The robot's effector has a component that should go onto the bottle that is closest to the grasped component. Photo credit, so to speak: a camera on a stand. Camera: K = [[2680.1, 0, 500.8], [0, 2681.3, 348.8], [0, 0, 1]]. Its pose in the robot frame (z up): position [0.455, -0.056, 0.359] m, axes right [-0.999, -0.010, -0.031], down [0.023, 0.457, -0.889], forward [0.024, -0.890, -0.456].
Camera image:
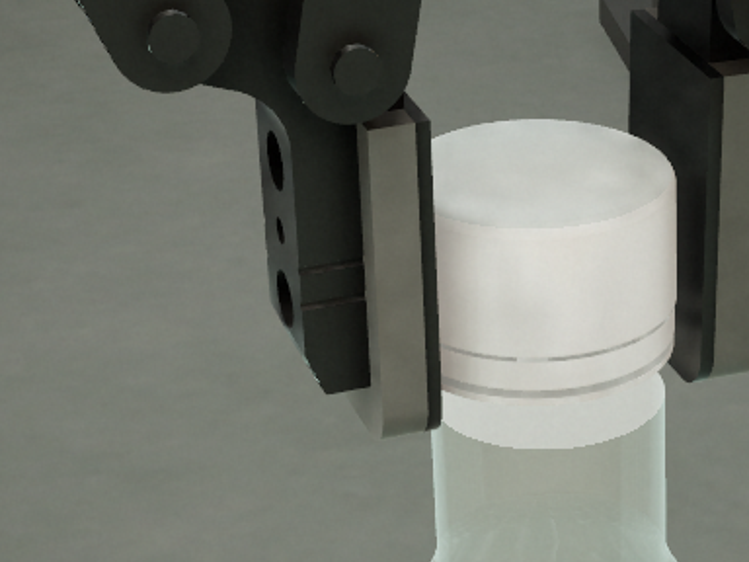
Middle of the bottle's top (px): (547, 392)
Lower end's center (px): (536, 342)
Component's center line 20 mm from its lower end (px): (533, 177)
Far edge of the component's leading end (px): (534, 283)
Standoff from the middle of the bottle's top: 0.0037 m
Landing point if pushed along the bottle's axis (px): (536, 372)

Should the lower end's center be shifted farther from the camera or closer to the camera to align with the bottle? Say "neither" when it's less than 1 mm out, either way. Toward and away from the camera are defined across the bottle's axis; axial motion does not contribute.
Closer

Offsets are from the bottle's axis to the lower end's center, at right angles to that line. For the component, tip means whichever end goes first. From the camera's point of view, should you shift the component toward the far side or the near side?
The near side

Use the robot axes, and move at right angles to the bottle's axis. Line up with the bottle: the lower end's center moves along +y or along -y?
+y

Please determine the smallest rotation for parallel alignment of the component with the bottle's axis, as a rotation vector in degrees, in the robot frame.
[0, 1, 0]

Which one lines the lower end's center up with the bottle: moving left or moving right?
Right

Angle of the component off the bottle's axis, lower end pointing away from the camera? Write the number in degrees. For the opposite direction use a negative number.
0

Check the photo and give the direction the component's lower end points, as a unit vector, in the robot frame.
[0.01, 0.01, -1.00]
